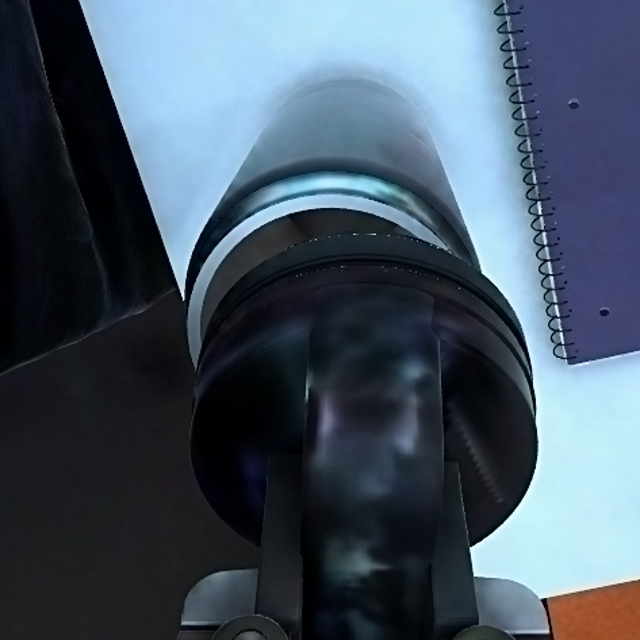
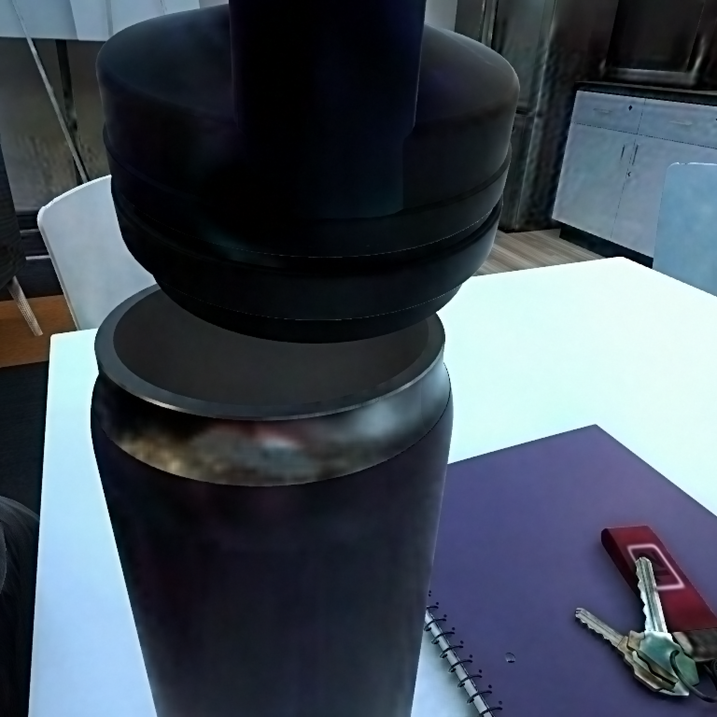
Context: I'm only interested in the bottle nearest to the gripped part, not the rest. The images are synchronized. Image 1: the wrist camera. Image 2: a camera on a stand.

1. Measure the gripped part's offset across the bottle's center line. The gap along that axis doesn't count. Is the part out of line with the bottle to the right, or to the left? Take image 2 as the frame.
right
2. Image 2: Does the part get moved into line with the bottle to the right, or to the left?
left
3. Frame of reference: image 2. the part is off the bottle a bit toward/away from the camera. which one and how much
away, 3.5 mm
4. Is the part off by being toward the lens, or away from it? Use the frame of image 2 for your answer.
Away from the lens, 3.5 mm.
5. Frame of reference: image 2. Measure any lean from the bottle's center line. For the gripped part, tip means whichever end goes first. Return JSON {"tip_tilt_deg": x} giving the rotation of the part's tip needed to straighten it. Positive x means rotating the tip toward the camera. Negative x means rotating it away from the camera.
{"tip_tilt_deg": 13.0}
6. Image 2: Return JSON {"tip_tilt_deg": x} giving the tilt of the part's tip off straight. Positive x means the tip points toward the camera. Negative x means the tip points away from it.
{"tip_tilt_deg": -13.0}
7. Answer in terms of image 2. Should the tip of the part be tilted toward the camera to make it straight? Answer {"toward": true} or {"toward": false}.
{"toward": true}
